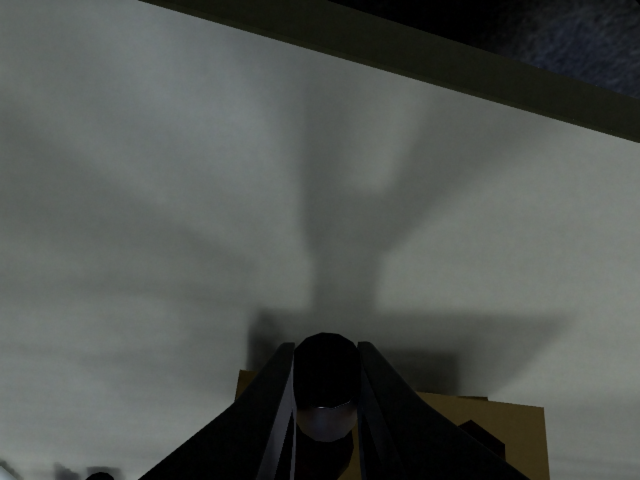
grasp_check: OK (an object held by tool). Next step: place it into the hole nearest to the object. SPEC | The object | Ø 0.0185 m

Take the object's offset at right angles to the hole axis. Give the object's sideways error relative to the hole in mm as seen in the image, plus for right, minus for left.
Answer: +3 mm
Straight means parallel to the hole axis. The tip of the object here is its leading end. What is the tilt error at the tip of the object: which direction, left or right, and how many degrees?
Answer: Right, 6°
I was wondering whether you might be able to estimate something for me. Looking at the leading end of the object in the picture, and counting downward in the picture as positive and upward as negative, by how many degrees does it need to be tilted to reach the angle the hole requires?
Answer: -2°
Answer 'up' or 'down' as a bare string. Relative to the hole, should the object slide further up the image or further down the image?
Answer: down
